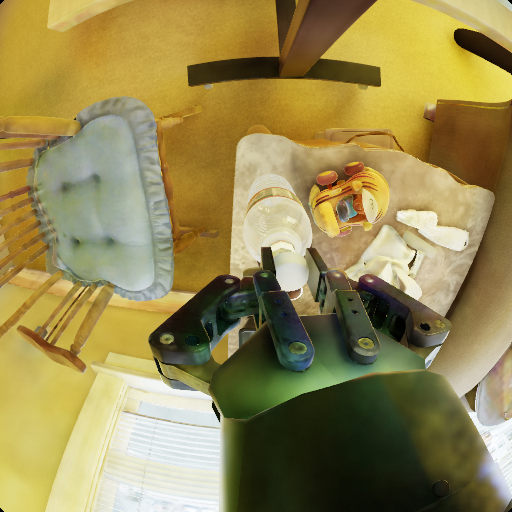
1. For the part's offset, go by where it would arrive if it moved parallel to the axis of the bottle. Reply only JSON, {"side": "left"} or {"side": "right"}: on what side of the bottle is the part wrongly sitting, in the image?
{"side": "right"}
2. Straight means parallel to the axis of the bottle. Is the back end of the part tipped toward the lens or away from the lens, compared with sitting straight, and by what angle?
Away from the lens, 6°
